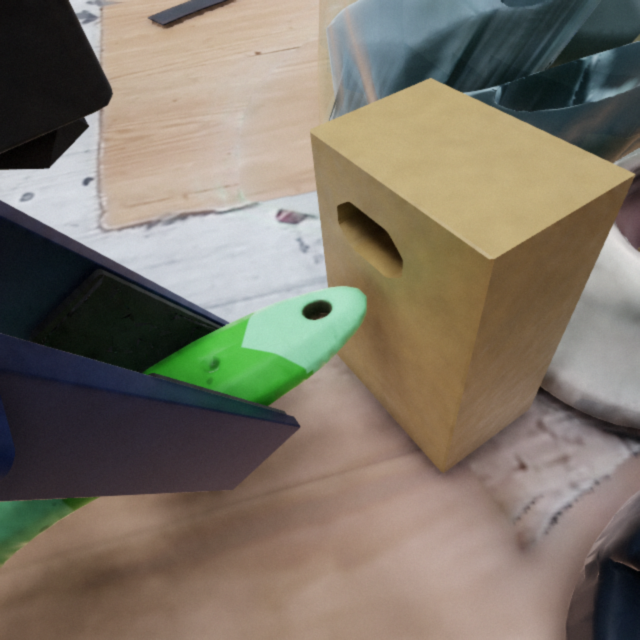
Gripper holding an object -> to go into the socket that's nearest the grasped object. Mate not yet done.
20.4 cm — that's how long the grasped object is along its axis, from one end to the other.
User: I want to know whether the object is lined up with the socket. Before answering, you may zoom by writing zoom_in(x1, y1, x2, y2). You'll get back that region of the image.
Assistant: zoom_in(80, 140, 420, 480)
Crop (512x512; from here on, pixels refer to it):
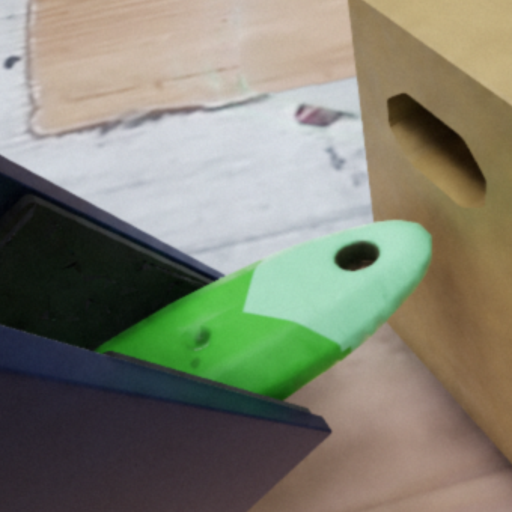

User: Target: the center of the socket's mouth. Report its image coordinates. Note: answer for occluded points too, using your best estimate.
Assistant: [433, 150]

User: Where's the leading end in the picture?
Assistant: [425, 235]

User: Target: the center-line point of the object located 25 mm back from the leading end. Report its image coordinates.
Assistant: [319, 296]

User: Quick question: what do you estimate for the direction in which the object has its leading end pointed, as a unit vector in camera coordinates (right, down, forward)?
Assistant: [0.83, -0.48, 0.29]

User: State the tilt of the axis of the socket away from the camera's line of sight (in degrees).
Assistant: 63

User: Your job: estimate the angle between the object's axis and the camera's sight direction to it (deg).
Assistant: 67

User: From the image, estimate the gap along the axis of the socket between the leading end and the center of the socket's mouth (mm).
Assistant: 4.8

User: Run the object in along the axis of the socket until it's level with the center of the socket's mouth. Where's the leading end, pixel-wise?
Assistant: [445, 224]

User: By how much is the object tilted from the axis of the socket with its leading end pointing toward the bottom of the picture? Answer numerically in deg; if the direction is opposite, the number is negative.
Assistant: 0

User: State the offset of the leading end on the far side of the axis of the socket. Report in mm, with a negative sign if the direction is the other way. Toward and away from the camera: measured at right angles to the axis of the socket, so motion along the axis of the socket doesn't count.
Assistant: 10.8

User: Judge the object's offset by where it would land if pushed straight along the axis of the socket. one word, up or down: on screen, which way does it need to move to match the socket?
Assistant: up

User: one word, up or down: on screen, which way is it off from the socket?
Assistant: down

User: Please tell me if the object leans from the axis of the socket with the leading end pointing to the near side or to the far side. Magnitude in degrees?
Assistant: 0°
